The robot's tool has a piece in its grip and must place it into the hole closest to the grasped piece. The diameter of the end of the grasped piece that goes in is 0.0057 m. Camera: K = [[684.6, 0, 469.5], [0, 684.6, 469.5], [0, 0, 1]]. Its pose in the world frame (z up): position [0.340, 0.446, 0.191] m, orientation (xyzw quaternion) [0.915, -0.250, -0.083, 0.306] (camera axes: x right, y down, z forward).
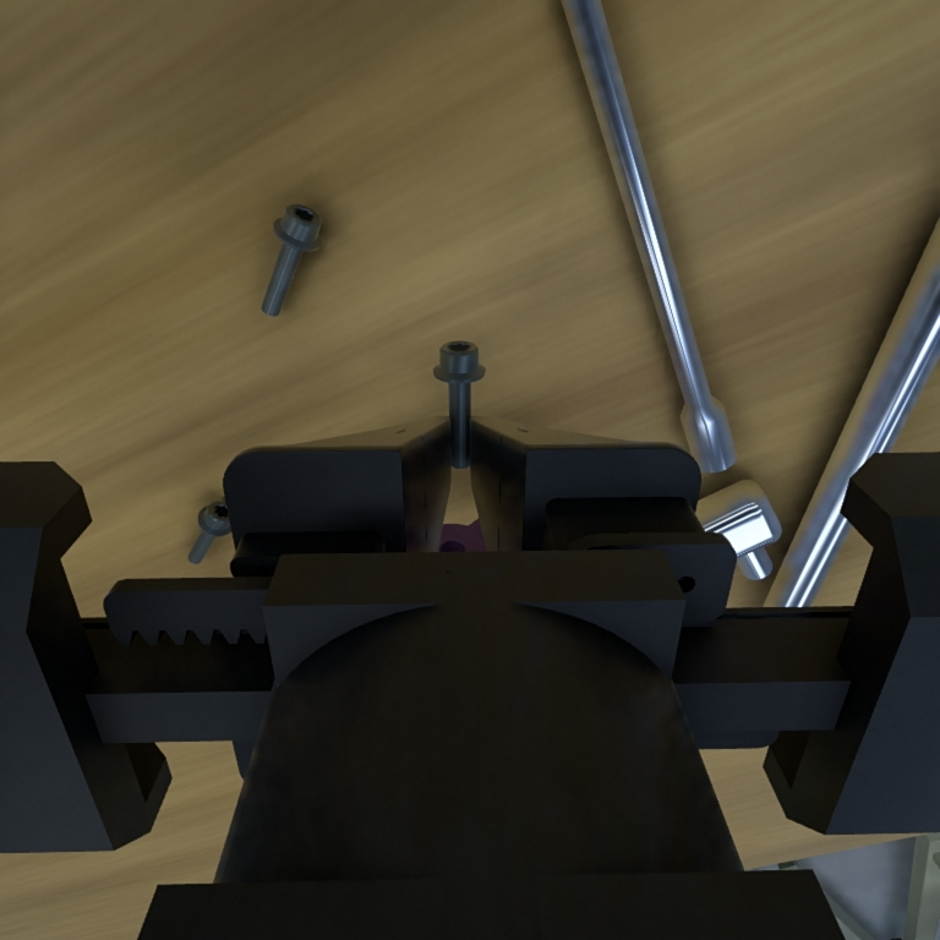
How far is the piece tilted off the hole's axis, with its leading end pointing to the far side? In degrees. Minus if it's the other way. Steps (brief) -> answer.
Leading end at (460, 463)
30 mm back along its center line: (459, 358)
If it were straight, that would be at (464, 364)
The difference has a component of 6.5 px to the far side
At about 1.95 px/mm, that's 6.5 / 1.95 = 3.3 mm
Its back end leans asin(3.3 / 30) = 6° that way, so its leading end points to the near side
Final answer: -6
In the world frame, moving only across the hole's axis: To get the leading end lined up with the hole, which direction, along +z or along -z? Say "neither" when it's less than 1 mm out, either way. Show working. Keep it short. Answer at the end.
Move right ≈ -1.6 mm, along [0.84, -0.54, 0.01]
Move to the far side ≈ -7.0 mm, along [0.00, 0.00, -1.00]
z: -1.6 × 0.01 + -7.0 × -1.0 = 7.0 mm
Final answer: +z
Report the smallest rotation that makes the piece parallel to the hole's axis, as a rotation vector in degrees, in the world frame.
[5, -3, -2]
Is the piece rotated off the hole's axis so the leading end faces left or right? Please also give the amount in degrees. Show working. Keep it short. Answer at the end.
Leading end at (460, 463)
30 mm back along its center line: (459, 358)
If it were straight, that would be at (464, 364)
The difference has a component of 5.0 px left
At about 4.1 px/mm, that's 5.0 / 4.1 = 1.2 mm
Its back end leans asin(1.2 / 30) = 2° that way, so its leading end points right
Final answer: Right, 2°
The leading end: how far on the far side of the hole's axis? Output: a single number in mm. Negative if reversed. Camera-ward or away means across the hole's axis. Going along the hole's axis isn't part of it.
7.0
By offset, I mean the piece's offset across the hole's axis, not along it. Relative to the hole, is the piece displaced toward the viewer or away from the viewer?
Away from the viewer
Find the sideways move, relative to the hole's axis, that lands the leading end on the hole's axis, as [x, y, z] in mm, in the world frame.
[-1.4, 0.9, 7.0]
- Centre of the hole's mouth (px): (452, 549)
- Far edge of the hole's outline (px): (452, 540)
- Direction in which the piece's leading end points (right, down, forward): [0.01, 0.86, 0.51]
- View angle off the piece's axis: 60°
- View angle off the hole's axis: 46°
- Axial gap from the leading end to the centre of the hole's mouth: 25.1 mm
